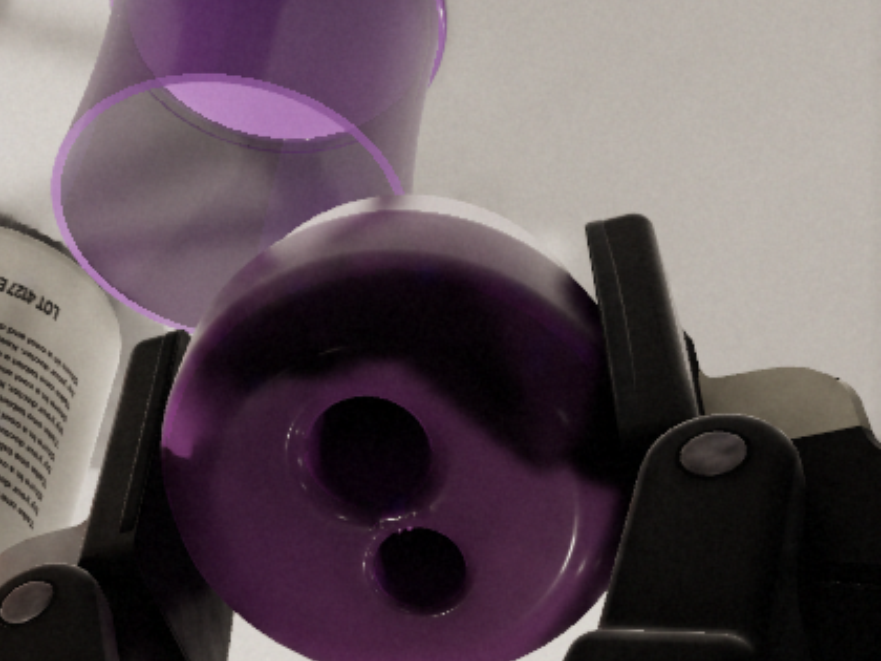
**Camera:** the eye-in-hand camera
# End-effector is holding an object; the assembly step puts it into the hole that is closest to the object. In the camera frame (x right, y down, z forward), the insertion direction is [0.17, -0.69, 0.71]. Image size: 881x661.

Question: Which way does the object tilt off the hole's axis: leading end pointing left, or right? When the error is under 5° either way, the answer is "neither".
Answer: neither

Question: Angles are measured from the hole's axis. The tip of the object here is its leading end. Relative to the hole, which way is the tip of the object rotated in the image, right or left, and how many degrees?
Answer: Right, 3 degrees
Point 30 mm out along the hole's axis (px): (181, 409)

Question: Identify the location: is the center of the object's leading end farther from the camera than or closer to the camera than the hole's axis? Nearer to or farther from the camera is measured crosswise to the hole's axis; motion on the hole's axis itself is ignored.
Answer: Closer
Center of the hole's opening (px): (228, 218)
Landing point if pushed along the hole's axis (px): (427, 229)
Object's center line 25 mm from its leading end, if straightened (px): (389, 561)
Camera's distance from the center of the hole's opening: 19.2 cm
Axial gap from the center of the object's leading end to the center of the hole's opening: 21.9 mm
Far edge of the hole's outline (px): (214, 333)

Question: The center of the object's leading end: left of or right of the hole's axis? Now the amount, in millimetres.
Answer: Right, 23.3 mm
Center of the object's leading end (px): (411, 368)

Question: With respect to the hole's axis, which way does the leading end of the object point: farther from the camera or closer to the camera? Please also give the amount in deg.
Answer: Farther, 21°

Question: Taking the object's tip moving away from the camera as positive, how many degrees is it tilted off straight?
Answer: 21°
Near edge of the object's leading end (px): (450, 198)
